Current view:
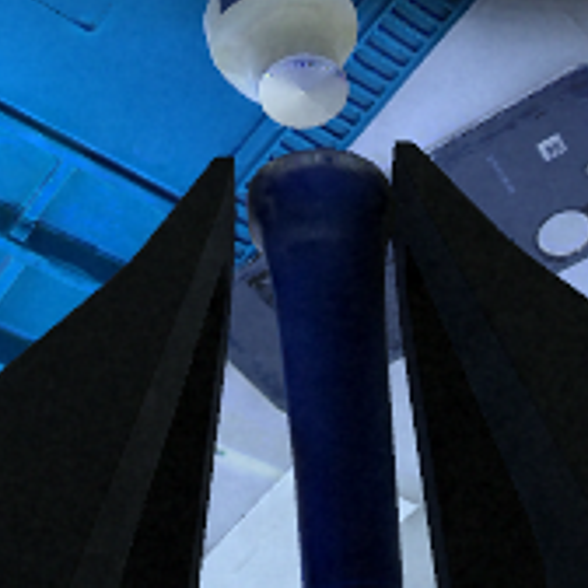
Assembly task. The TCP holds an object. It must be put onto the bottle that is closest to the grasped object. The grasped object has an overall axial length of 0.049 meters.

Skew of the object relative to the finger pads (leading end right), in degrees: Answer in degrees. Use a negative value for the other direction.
-3
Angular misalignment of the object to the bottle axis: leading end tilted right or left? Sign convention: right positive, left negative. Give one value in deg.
3
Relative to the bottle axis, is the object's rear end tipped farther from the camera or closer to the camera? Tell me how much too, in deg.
Farther, 10 degrees
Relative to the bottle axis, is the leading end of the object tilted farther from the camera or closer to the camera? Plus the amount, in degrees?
Closer, 10 degrees
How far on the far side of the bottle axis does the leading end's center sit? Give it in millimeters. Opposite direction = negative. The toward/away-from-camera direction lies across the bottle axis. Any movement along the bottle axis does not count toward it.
0.1
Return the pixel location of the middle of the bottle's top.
(303, 92)
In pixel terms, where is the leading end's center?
(318, 194)
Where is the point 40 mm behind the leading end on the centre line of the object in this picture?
(348, 509)
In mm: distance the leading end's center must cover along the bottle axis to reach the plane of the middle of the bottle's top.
28.9 mm
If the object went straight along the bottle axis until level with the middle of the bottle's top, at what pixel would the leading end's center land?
(302, 93)
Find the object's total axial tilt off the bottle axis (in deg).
11 degrees
